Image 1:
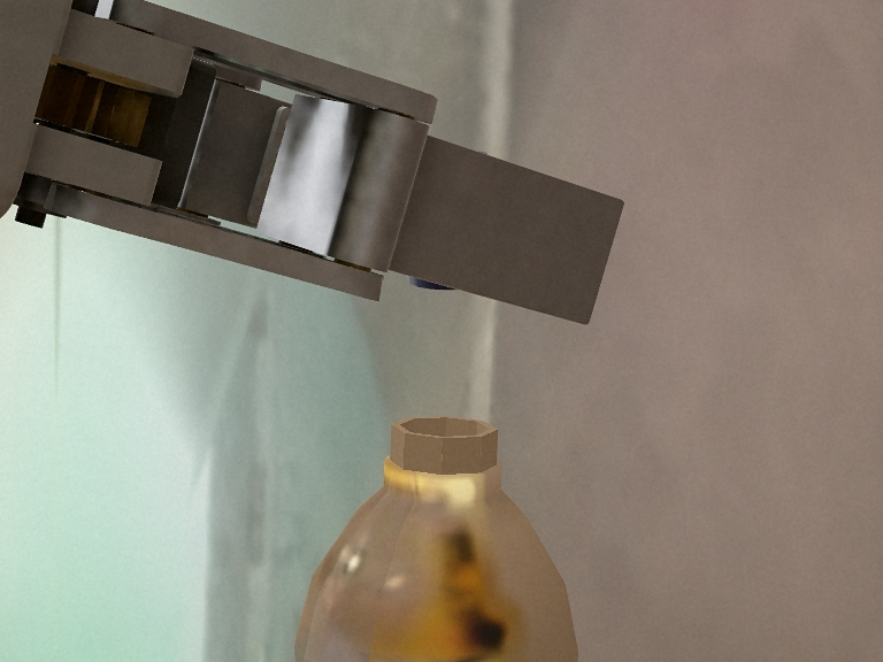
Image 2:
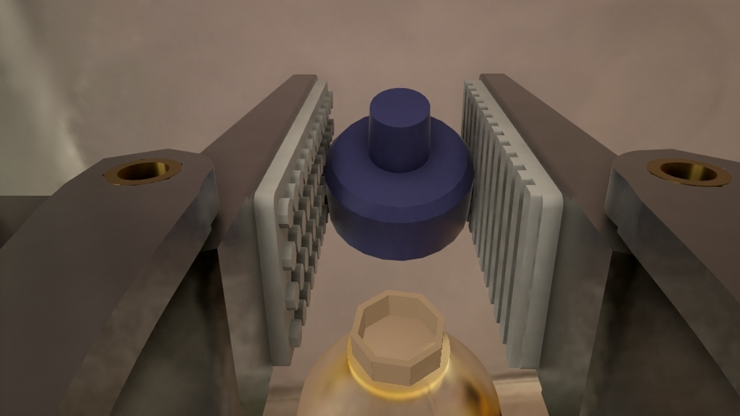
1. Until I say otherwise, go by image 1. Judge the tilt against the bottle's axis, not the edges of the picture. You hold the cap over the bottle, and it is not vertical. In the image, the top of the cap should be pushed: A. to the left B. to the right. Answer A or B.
B
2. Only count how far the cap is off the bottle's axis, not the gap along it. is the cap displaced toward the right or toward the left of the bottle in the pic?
toward the right
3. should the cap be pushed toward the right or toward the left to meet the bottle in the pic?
toward the left
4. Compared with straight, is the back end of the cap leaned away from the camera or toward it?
Toward the camera
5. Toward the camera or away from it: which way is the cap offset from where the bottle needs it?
Away
